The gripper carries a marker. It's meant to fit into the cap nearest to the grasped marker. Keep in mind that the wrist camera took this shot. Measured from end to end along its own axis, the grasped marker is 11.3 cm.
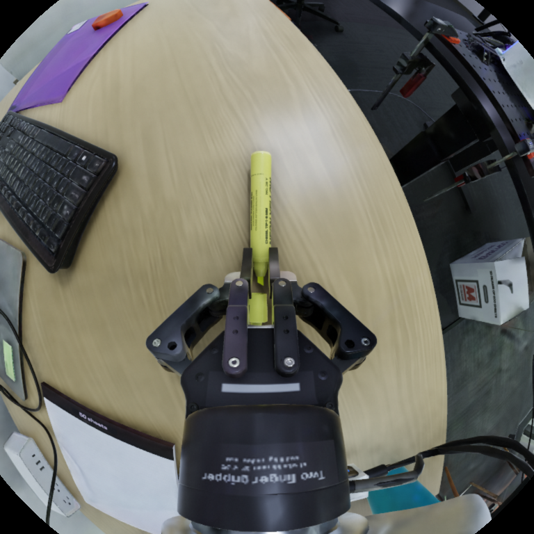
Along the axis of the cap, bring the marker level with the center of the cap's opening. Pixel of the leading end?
(261, 293)
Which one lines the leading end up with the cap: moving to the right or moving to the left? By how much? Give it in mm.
Left, 2.9 mm
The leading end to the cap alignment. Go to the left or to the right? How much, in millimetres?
Left, 2.9 mm
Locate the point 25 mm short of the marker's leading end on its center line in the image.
(261, 254)
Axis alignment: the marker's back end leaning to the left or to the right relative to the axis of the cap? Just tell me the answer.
Left
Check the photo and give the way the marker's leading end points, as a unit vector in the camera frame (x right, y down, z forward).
[0.00, 1.00, 0.04]
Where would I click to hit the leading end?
(261, 285)
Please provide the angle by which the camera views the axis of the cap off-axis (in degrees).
85°
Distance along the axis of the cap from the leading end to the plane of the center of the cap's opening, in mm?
6.7 mm
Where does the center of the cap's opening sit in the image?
(257, 293)
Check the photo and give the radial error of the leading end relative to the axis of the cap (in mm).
3.6 mm
